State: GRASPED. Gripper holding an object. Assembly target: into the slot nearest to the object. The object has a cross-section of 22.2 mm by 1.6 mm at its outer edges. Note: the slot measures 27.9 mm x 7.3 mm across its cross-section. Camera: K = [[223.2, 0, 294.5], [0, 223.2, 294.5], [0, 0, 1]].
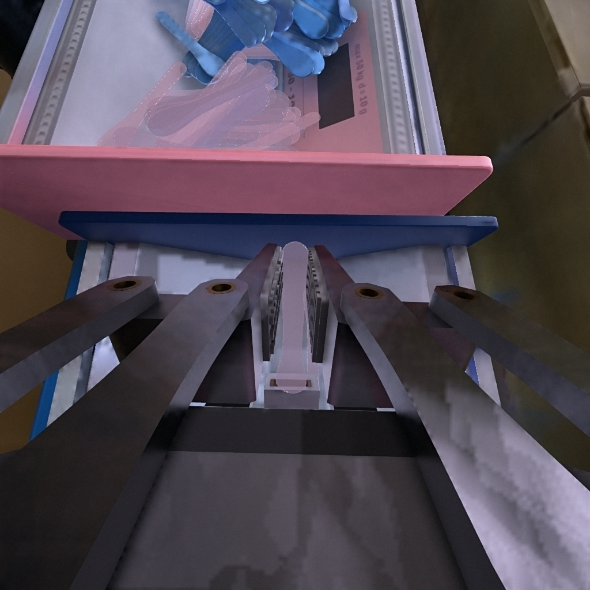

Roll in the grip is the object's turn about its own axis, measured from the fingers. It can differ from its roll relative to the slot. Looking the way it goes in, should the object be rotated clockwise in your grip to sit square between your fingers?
No

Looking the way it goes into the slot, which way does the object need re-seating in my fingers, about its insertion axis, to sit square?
Counterclockwise

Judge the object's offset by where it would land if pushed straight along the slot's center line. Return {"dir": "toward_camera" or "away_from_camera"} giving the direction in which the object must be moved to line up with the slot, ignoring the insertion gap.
{"dir": "away_from_camera"}

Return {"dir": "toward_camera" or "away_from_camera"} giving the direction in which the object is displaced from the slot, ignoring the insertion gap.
{"dir": "toward_camera"}

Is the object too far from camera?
No

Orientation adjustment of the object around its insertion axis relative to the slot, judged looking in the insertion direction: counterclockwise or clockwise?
counterclockwise

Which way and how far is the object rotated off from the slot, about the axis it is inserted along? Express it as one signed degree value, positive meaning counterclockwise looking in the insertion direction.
-6°

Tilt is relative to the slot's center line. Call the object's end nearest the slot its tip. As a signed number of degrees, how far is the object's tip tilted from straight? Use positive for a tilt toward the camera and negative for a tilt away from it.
-18°
